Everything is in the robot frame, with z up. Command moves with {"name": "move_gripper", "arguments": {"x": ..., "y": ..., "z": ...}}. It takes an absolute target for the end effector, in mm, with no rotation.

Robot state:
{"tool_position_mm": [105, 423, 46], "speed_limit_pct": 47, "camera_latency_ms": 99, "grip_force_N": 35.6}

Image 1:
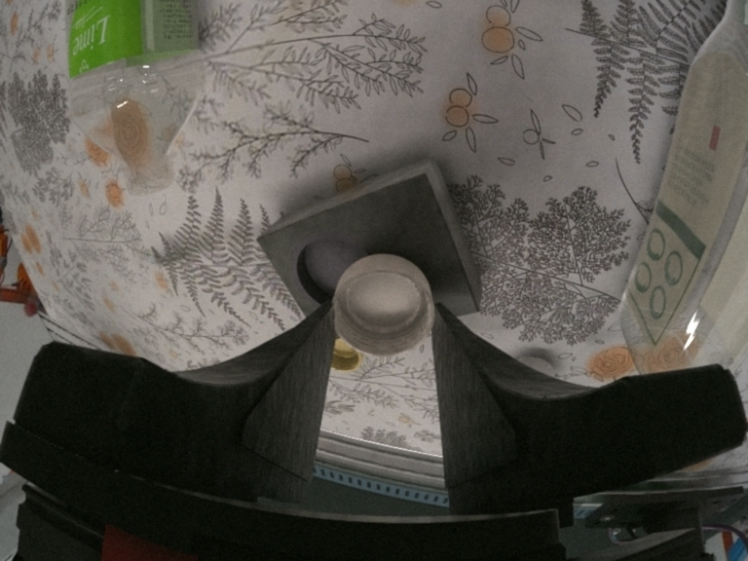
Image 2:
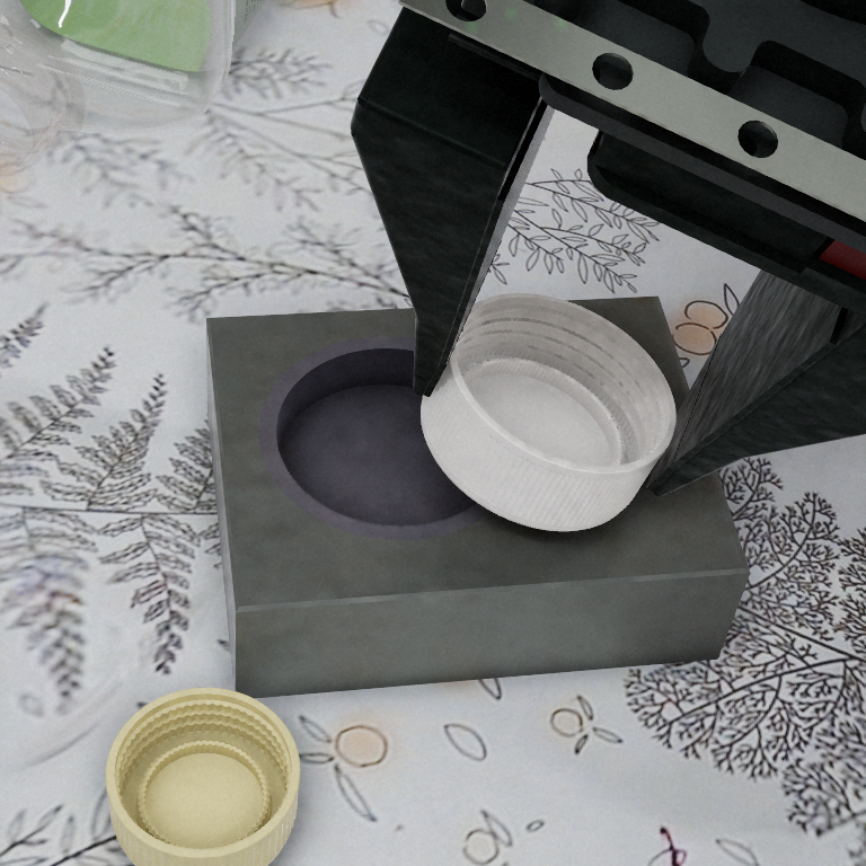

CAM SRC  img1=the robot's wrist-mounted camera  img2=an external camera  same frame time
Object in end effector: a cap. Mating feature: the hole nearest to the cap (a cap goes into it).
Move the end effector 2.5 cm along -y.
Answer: {"name": "move_gripper", "arguments": {"x": 105, "y": 398, "z": 46}}
